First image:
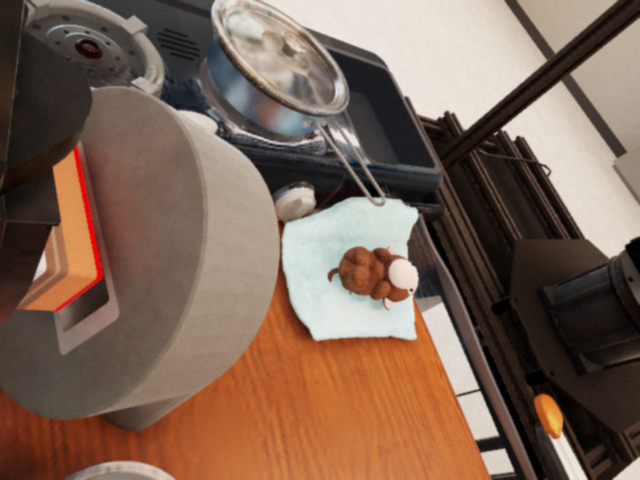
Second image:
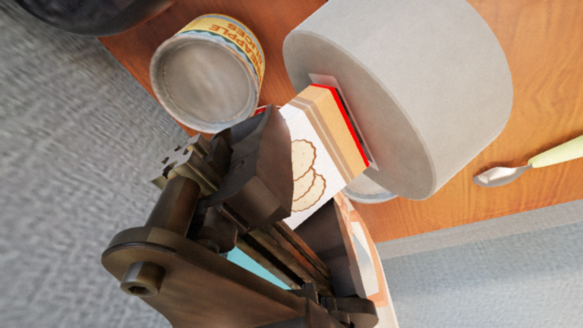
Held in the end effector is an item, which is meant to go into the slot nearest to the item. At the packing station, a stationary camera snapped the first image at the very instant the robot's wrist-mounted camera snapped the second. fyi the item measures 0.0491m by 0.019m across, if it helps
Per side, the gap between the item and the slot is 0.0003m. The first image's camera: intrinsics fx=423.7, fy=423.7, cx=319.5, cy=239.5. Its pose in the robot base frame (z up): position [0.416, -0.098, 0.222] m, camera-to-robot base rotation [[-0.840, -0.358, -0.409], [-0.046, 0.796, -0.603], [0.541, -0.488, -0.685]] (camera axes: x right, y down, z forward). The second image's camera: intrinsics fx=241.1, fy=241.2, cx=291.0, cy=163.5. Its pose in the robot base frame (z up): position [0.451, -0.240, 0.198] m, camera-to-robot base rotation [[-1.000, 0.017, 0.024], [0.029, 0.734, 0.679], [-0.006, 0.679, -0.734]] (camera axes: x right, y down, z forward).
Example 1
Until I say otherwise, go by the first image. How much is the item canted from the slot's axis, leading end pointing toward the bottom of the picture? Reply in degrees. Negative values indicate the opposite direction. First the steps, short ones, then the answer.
Leading end at (69, 221)
10 mm back along its center line: (35, 213)
If it were straight, that would be at (35, 214)
The difference has a component of 0.9 px toward the top of the picture
At about 3.69 px/mm, that's 0.9 / 3.69 = 0.2 mm
Its rear end leans asin(0.2 / 10) = 1° that way, so its leading end points toward the bottom of the picture
Final answer: 1

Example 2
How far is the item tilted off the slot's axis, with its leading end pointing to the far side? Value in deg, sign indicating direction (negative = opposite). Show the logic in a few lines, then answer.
Leading end at (69, 221)
10 mm back along its center line: (35, 213)
If it were straight, that would be at (35, 214)
The difference has a component of 0.4 px to the far side
At about 2.26 px/mm, that's 0.4 / 2.26 = 0.2 mm
Its rear end leans asin(0.2 / 10) = 1° that way, so its leading end points to the near side
Final answer: -1
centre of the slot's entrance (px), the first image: (71, 242)
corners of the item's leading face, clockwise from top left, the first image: (38, 172), (78, 140), (107, 281), (60, 311)
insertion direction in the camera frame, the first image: [0.40, 0.17, 0.90]
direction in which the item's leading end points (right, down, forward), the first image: [0.41, 0.20, 0.89]
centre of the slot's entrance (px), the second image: (345, 125)
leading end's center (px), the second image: (343, 125)
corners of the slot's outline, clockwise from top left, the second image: (314, 81), (337, 88), (374, 164), (351, 150)
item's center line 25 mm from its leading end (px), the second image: (303, 158)
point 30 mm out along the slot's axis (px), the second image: (301, 163)
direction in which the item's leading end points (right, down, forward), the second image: [0.77, -0.63, 0.07]
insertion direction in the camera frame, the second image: [0.76, -0.65, 0.05]
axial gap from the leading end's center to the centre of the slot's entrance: 2.8 mm
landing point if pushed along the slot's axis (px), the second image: (348, 121)
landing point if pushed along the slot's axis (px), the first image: (78, 223)

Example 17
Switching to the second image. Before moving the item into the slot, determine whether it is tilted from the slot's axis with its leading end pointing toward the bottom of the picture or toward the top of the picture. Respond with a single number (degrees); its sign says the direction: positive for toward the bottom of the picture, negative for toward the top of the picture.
1
